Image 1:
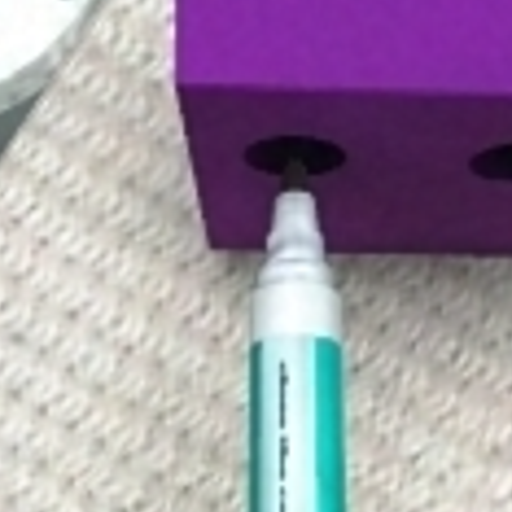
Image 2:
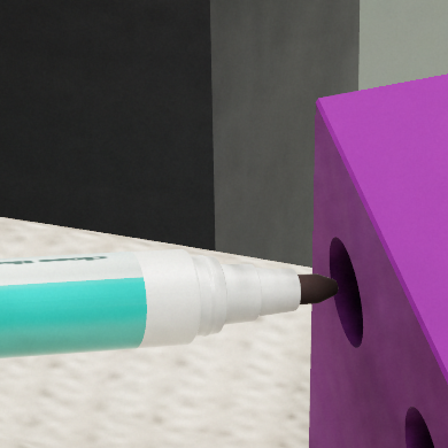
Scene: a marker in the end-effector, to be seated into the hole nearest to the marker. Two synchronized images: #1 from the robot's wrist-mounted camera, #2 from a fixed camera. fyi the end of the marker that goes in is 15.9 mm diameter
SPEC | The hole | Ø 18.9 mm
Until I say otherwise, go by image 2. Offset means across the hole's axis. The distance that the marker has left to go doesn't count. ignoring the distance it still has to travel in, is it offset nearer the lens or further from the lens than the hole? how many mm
nearer the lens, 1 mm
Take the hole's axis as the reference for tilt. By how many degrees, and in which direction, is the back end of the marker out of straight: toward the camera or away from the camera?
8°, toward the camera
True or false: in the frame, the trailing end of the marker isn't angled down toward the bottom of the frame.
True
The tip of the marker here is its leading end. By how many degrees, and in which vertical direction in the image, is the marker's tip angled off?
7° down
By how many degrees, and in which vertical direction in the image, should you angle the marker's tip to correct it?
7° up
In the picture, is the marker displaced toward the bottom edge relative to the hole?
No
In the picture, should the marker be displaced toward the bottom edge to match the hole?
Yes
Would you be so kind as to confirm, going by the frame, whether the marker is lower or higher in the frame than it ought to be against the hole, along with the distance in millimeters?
Higher, 1 mm
